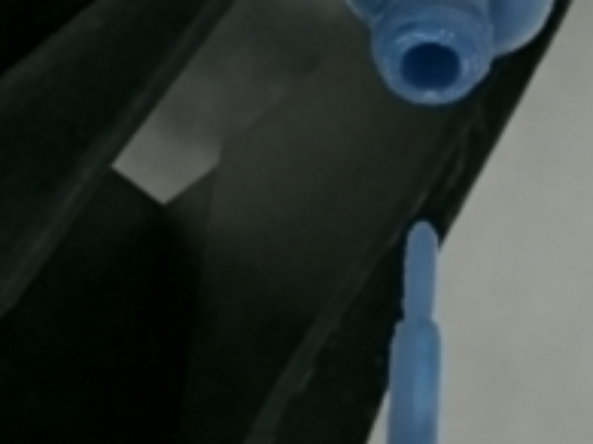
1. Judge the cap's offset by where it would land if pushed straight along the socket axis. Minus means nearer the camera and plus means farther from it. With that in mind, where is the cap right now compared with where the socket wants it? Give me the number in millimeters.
+7.0 mm
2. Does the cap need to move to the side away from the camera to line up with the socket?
No
